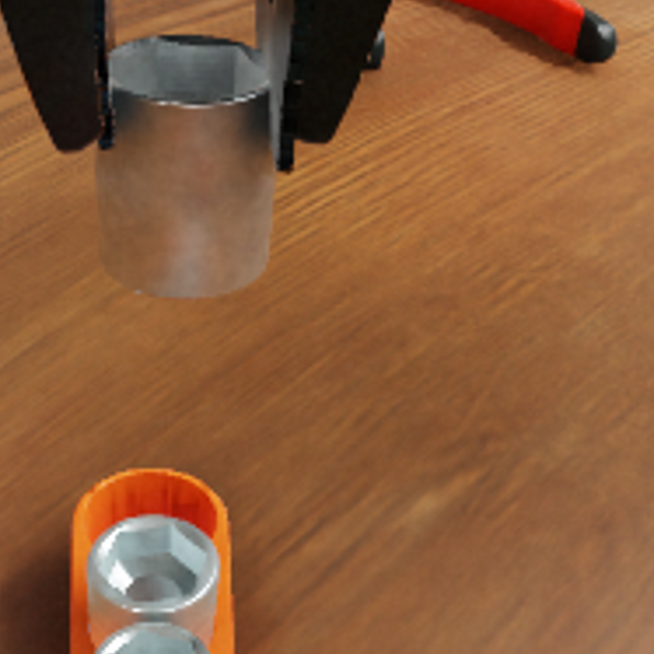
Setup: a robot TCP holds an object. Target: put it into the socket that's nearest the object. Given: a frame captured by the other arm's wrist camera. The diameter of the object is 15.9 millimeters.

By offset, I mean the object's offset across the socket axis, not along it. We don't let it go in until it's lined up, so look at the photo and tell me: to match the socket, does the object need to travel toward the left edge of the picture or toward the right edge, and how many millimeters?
Toward the left edge, 3.2 mm
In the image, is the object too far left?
No
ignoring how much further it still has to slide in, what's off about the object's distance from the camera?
it's too close
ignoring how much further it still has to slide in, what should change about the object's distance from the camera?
make it farther
